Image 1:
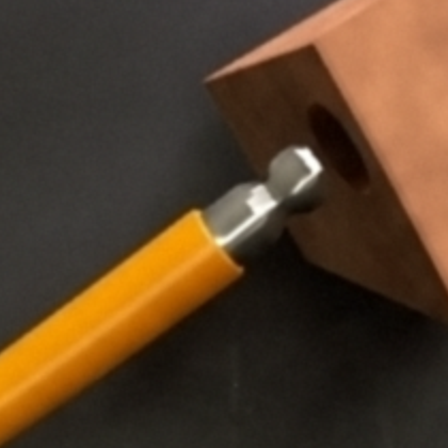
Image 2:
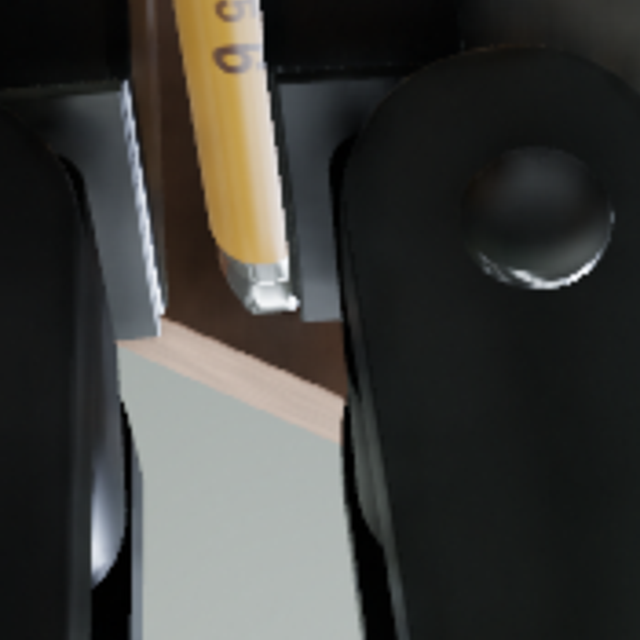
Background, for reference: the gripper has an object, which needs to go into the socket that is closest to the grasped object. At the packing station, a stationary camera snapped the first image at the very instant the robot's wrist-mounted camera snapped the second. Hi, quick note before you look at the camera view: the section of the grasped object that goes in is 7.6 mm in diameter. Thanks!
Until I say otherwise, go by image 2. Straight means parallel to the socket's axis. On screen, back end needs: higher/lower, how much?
Lower, 15°
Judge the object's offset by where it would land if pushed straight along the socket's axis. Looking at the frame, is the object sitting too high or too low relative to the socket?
Too low
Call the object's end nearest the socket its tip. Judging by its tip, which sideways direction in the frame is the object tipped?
Right
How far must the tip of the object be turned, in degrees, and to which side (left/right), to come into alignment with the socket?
2 degrees, left
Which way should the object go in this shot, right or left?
It should go right.
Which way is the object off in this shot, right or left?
It's off to the left.
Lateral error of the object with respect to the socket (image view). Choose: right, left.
Left
